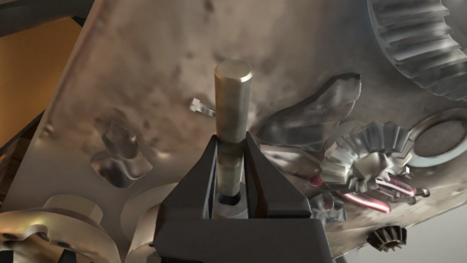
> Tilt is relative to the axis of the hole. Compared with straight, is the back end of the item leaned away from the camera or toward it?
Toward the camera
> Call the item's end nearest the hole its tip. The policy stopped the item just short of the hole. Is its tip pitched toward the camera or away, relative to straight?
Its tip is pitched away from the camera.
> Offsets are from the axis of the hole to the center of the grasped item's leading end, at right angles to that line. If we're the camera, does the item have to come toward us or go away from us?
toward us
